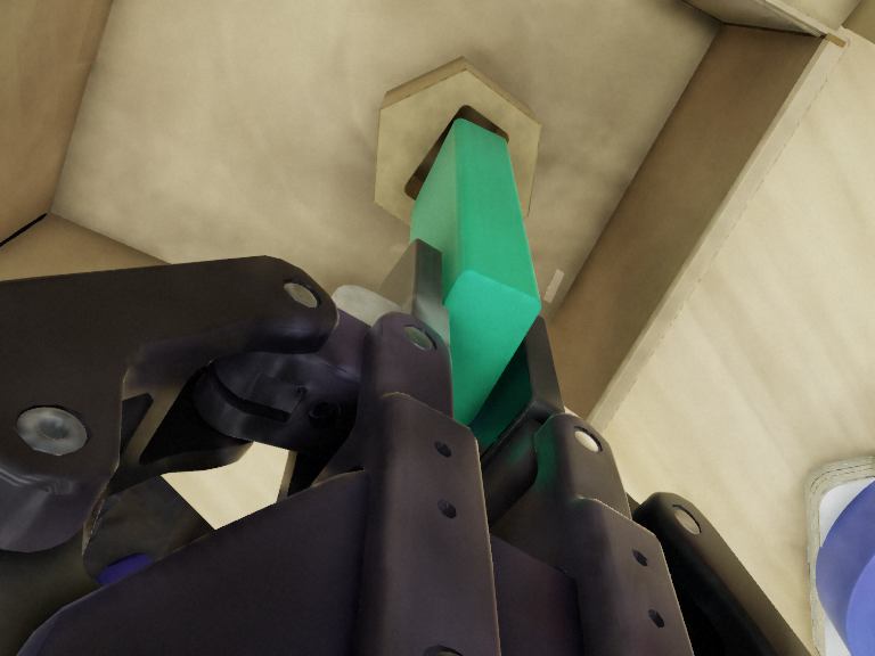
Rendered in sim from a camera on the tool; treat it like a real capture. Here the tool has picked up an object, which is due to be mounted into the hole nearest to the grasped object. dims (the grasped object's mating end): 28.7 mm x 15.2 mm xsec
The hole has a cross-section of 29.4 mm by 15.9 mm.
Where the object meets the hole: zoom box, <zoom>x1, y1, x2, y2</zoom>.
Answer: <zoom>270, 30, 610, 370</zoom>
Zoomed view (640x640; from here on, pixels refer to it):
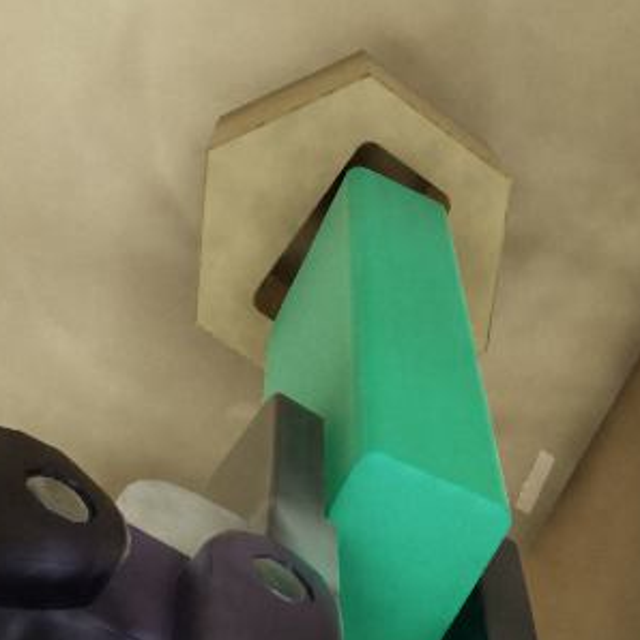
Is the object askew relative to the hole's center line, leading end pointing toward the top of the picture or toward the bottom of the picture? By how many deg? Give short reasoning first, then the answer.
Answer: Leading end at x=356, y=275
50 mm back along its center line: x=362, y=423
If it were straight, that would be at x=366, y=379
The difference has a component of 45.2 px toward the bottom of the picture
At about 8.54 px/mm, that's 45.2 / 8.54 = 5.3 mm
Its rear end leans asin(5.3 / 50) = 6° that way, so its leading end points toward the top of the picture
Answer: up, 6°
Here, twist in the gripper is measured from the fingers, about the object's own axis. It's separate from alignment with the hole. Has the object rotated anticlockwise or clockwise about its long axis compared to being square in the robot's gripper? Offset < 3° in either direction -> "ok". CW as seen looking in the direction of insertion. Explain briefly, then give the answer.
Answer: Across its leading end, its midline runs from x=307, y=252 to x=404, y=297
Square in the fingers, that would run from x=311, y=245 to x=399, y=304
So it's rolled about 10° anticlockwise
Answer: anticlockwise
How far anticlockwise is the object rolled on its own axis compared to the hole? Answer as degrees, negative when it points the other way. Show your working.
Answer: Across its leading end, its midline runs from x=307, y=252 to x=404, y=297
Matched to the hole, that would run from x=312, y=244 to x=399, y=305
So it's rolled about 10° anticlockwise
Answer: 10
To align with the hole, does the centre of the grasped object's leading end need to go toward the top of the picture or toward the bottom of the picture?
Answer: up
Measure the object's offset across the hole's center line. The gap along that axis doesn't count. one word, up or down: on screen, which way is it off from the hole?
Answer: down
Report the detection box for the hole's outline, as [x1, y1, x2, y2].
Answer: [246, 135, 456, 364]
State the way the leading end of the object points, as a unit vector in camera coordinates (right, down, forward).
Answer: [0.01, -0.50, 0.87]
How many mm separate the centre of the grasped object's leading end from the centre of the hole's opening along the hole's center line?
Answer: Hard to tell when looking along the axis: probably 0 to 15 mm. A look from the side would help.
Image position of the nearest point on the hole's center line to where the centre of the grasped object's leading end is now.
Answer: x=351, y=262
